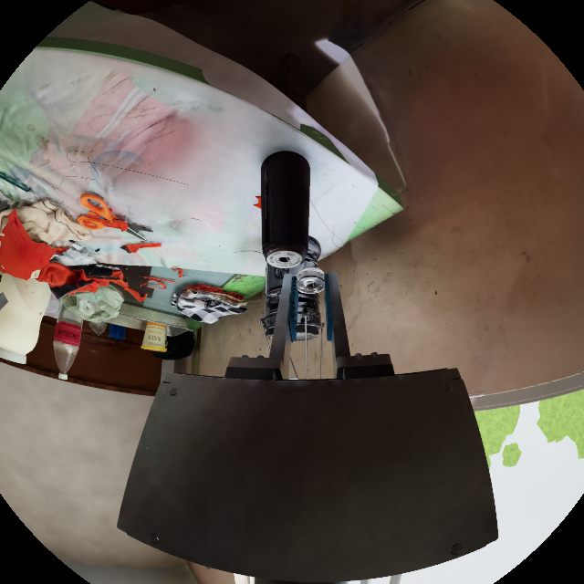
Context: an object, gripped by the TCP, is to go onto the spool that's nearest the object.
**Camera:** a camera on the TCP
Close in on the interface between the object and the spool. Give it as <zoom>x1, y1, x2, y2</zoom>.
<zoom>240, 140, 420, 320</zoom>
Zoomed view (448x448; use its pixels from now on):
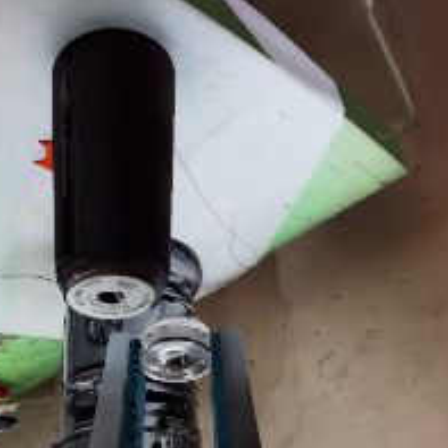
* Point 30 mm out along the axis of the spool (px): (111, 384)
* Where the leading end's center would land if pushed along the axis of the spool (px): (173, 288)
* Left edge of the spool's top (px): (63, 298)
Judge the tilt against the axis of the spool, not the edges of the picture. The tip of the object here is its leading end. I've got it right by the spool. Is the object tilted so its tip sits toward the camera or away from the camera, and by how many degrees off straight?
Tip away from the camera, 12°
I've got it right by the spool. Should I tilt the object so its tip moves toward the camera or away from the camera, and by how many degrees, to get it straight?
Tip toward the camera, 12°
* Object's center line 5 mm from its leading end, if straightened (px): (175, 351)
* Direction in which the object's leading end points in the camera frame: [0.02, -0.84, 0.54]
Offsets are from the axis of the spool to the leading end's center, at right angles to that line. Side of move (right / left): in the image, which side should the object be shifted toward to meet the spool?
Left
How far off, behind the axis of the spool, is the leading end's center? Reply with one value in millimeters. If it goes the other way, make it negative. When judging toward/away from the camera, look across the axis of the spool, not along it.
-5
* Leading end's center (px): (174, 335)
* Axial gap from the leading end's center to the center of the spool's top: 17 mm
